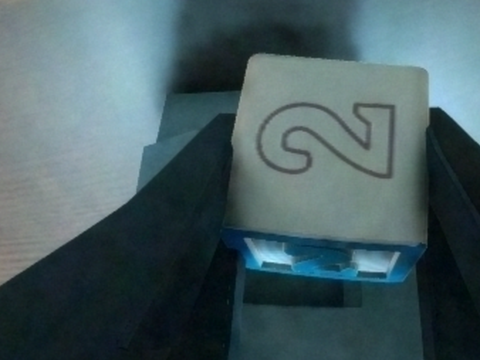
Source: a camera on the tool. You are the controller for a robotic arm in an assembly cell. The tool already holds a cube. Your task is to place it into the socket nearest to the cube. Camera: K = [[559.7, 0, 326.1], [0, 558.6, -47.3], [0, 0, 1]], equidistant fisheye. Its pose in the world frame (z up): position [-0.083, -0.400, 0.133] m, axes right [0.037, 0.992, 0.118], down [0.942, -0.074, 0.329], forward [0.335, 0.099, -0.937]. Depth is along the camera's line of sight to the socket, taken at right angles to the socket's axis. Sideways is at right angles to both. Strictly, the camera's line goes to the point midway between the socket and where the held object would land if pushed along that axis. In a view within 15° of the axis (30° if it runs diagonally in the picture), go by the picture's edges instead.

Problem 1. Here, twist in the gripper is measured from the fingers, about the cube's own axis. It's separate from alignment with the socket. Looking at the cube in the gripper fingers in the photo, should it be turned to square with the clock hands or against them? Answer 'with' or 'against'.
against
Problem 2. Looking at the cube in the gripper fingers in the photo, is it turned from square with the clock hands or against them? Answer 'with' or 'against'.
with
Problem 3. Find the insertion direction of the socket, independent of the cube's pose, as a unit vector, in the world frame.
[0.90, -0.21, -0.39]
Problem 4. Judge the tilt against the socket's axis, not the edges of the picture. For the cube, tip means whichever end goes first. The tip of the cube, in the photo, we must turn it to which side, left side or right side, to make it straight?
left
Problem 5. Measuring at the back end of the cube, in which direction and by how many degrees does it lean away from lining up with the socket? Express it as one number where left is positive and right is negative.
+9°
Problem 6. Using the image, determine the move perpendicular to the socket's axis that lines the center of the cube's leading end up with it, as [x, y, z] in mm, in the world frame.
[-0.7, 1.0, -2.2]
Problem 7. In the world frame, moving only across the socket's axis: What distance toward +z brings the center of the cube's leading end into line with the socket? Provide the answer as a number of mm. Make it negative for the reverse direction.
-2
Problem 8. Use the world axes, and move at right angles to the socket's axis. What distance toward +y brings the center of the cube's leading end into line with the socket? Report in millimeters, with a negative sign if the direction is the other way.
1
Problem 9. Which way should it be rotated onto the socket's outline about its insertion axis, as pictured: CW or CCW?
CCW
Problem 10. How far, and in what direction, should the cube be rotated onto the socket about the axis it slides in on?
7 degrees counterclockwise
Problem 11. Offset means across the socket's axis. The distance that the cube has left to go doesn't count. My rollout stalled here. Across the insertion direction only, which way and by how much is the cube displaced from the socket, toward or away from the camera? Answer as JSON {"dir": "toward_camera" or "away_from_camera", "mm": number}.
{"dir": "toward_camera", "mm": 3}
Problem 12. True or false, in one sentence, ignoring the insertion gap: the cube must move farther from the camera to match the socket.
True, it must move farther from the camera.
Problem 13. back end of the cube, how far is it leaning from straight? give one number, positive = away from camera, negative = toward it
-10°
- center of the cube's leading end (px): [328, 204]
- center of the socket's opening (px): [298, 248]
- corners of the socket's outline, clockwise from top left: [239, 187], [356, 196], [362, 307], [233, 302]
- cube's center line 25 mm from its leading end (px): [329, 155]
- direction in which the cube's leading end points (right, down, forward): [0.00, 0.69, 0.72]
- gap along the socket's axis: 36 mm
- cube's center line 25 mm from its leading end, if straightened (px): [364, 145]
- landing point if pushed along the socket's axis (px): [295, 256]
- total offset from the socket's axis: 3 mm
